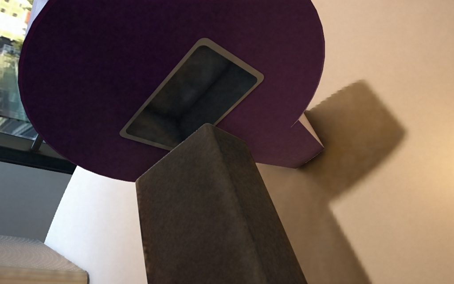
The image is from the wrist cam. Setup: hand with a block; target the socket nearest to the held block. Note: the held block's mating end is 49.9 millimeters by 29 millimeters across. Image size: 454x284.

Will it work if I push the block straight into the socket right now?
Not yet. Twist the block 5° counterclockwise, as seen from its back end. Shift the block 0.68 cm right and 2.05 cm towards the camera. Then push it straight in.
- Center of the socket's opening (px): (191,106)
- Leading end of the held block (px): (189,159)
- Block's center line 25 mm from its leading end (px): (201,206)
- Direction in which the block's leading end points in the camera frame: [-0.29, -0.76, 0.58]
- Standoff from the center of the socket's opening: 1.36 cm
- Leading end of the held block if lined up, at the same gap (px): (197,128)
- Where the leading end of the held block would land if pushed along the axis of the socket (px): (184,137)
